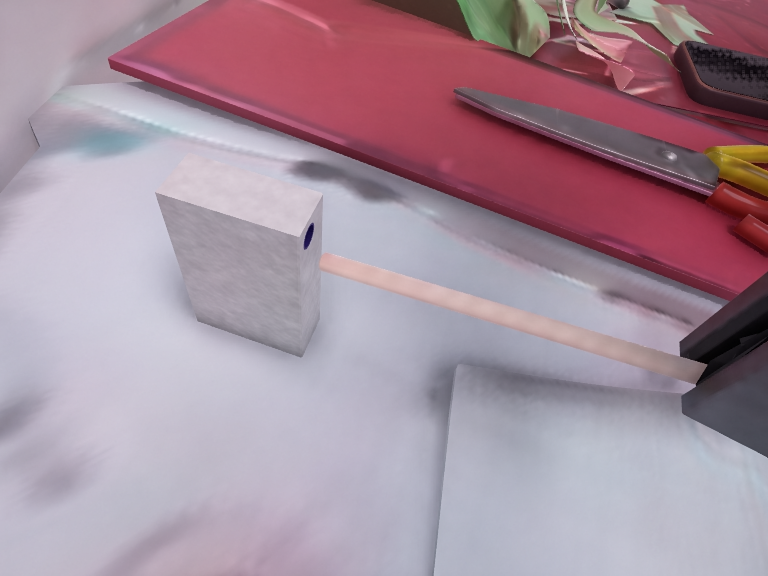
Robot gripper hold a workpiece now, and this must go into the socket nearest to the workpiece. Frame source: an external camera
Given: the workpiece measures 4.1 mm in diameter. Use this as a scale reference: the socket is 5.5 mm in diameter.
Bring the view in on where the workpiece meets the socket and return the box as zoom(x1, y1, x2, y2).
zoom(230, 120, 490, 380)
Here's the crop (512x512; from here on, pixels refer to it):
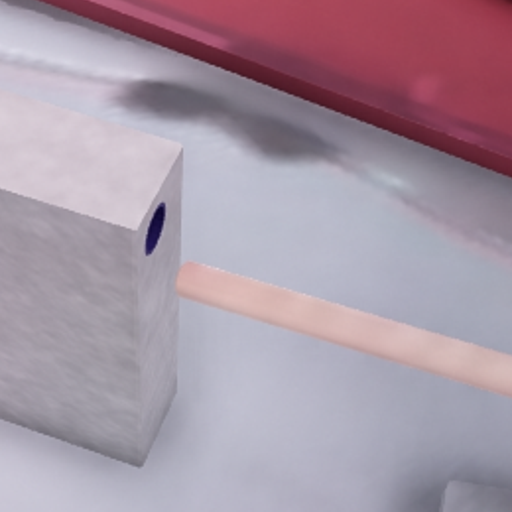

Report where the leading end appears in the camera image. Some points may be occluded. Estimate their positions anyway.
(181, 277)

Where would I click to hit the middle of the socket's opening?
(155, 228)

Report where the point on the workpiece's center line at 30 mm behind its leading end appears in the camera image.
(445, 356)

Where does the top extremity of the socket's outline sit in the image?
(162, 206)

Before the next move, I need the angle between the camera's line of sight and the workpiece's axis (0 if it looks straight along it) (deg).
70 degrees

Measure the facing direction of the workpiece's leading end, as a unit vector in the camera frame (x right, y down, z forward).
[-0.93, -0.28, 0.22]

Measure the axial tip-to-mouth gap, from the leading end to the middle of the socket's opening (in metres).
0.007 m

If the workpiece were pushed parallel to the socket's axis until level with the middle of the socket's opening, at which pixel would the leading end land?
(126, 260)

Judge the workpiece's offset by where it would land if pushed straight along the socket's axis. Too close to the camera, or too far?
Too close.

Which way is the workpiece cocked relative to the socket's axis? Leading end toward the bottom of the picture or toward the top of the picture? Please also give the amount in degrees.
down, 1 degree

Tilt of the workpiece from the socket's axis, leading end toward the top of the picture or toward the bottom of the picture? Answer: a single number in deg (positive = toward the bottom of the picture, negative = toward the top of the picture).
1

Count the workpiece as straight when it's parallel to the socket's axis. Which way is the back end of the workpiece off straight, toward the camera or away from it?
Toward the camera, by 8°.

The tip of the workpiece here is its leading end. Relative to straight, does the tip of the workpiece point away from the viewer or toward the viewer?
away
